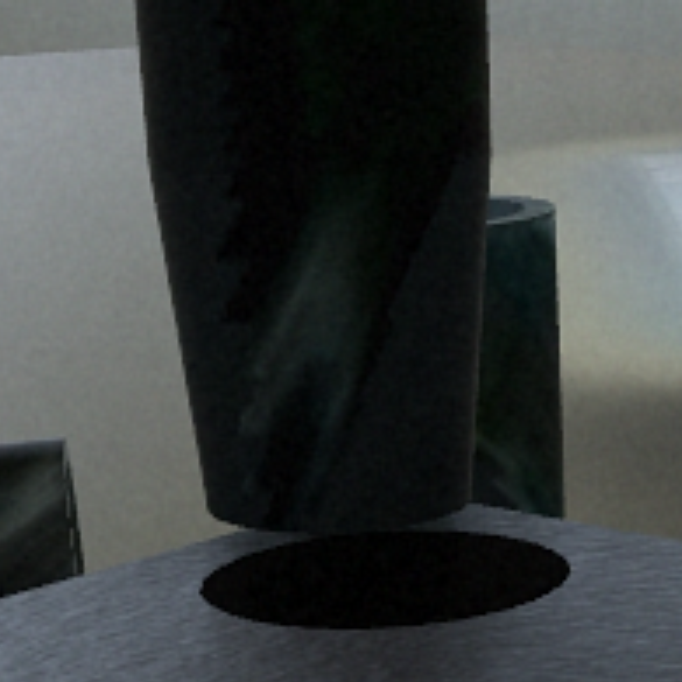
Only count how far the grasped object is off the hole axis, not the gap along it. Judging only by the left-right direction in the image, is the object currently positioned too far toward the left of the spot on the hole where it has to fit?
Yes
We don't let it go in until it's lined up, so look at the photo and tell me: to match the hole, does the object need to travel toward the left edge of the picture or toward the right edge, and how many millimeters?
Toward the right edge, 2.8 mm
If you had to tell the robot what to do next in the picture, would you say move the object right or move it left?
I'd say move it right.
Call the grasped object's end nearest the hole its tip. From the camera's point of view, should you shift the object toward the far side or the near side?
The near side
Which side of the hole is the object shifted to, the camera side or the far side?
The far side, 13.5 mm.
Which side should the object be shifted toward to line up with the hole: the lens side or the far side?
the lens side
